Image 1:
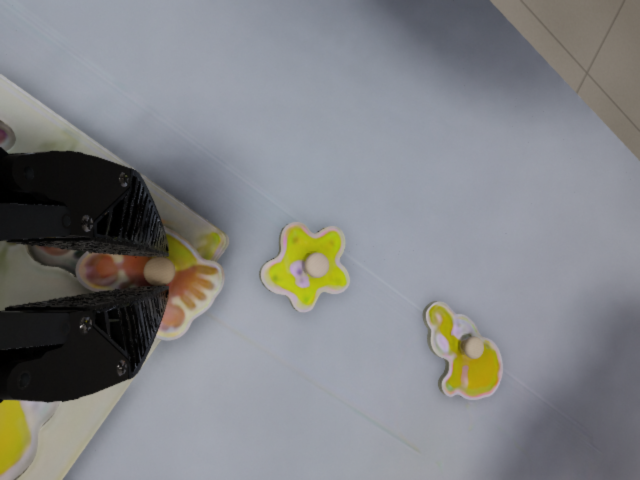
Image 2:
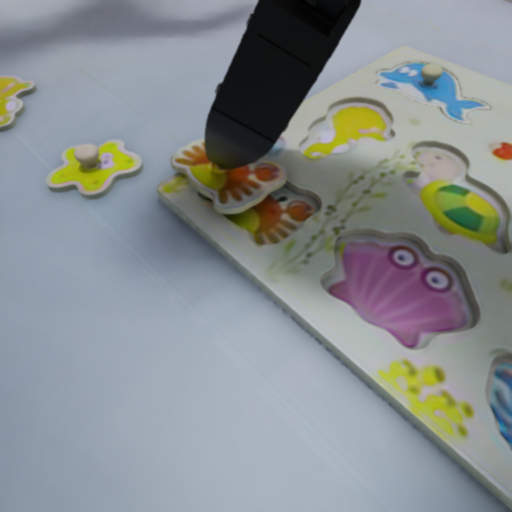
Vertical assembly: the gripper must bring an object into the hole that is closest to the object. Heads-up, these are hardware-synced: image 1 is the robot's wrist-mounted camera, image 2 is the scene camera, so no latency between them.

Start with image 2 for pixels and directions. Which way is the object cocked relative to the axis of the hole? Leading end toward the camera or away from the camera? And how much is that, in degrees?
0°

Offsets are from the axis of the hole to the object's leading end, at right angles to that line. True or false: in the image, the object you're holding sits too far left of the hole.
True

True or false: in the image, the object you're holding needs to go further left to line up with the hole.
False

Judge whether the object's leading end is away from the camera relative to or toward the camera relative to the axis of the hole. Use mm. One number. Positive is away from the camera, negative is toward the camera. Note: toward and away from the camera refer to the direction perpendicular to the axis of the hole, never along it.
17.9

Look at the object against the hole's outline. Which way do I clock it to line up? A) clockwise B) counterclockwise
B

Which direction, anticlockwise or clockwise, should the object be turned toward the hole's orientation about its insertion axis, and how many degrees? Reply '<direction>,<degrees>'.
anticlockwise,2

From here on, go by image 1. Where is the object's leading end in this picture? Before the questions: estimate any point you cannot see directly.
[153, 273]

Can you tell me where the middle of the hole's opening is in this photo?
[108, 245]

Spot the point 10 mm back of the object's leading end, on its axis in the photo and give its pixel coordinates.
[154, 274]

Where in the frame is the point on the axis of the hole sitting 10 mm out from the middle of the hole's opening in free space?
[106, 244]

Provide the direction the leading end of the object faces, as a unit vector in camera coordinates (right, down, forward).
[-0.36, 0.05, 0.93]

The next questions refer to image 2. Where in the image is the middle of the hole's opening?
[258, 195]

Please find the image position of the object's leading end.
[228, 170]

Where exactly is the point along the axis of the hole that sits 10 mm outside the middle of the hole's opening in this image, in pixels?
[258, 180]

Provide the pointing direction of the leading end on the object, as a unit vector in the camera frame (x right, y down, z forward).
[0.03, 0.62, 0.78]

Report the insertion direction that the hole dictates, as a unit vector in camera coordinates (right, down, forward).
[0.03, 0.62, 0.78]

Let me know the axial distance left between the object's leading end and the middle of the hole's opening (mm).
2.7 mm

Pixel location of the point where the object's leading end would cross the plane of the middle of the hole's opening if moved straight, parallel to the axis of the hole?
[228, 174]

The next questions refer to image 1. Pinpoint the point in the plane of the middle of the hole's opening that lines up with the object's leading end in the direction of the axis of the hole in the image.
[153, 273]

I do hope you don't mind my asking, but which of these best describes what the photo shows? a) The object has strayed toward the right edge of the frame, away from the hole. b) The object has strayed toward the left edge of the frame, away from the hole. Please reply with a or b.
a

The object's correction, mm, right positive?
-19.6 mm
